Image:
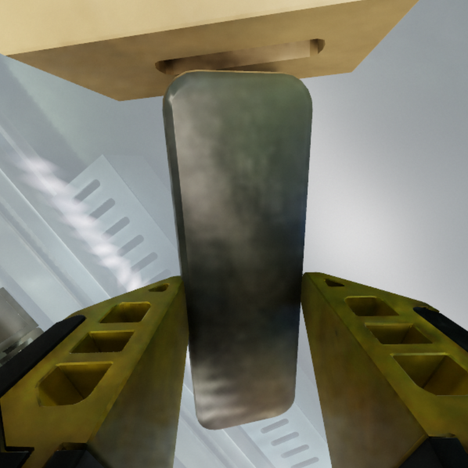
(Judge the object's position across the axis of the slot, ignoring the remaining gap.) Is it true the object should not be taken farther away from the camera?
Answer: No
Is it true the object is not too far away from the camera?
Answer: Yes
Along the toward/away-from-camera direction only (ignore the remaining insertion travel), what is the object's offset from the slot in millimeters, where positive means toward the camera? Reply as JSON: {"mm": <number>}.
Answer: {"mm": 5.4}
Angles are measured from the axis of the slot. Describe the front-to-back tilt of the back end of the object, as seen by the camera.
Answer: Leaning away from the camera
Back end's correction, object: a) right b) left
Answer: a
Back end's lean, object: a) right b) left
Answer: b
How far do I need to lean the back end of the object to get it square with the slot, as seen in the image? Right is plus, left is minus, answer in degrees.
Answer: 3.9°
